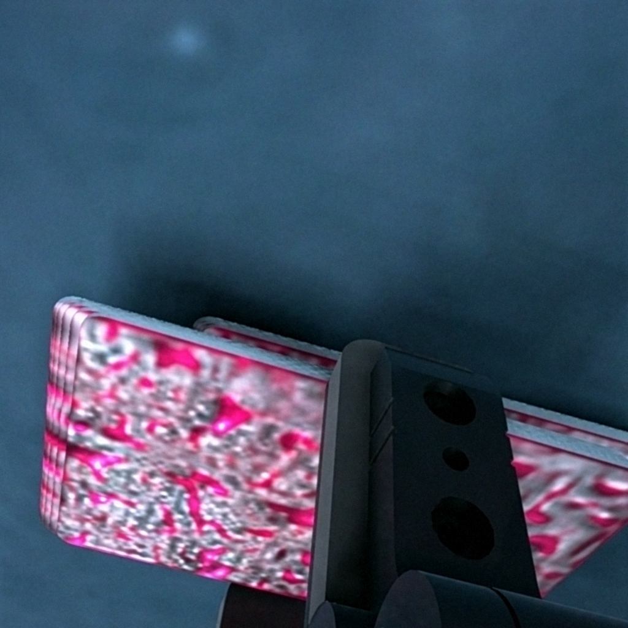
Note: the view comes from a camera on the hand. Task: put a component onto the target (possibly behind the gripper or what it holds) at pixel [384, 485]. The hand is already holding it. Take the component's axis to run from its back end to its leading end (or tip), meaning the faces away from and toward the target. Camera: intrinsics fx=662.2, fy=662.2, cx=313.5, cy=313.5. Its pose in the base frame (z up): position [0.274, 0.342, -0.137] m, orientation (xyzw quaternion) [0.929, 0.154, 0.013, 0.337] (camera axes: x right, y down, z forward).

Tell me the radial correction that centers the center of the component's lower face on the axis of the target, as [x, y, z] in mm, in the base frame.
[19.3, -11.8, 0.0]
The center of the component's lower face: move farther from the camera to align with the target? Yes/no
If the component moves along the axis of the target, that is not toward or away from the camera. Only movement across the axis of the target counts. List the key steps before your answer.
Leading end at (303, 489), target at (384, 485)
Gap along the axis ≈ 14.4 mm
Pushed straight on, it lands at (310, 425)
Its miss has a component of 55.8 px closer to the camera
Scale that way ≈ 3.27 px/mm
Offset = 55.8 / 3.27 = 17.1 mm
Answer: yes
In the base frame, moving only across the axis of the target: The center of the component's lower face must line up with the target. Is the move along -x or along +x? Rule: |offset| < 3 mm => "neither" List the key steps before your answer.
Move right ≈ 14.9 mm, along [0.95, 0.30, 0.00]
Move farther from the camera ≈ 17.1 mm, along [0.30, -0.95, 0.00]
x: 14.9 × 0.95 + 17.1 × 0.3 = 19.3 mm
Answer: +x
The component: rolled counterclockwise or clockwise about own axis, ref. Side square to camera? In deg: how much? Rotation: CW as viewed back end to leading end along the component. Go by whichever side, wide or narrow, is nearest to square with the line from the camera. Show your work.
Across its leading end, its midline runs from (47, 422) to (537, 549)
Square to the camera, that would run from (51, 458) to (559, 519)
So it's rolled about 12° clockwise
Answer: 12° clockwise
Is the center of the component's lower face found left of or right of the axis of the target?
left
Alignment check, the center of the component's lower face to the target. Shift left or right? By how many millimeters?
14.9 mm right
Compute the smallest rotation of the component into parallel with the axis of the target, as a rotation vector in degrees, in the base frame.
[0, 0, 0]
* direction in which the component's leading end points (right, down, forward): [0.09, -0.63, 0.77]
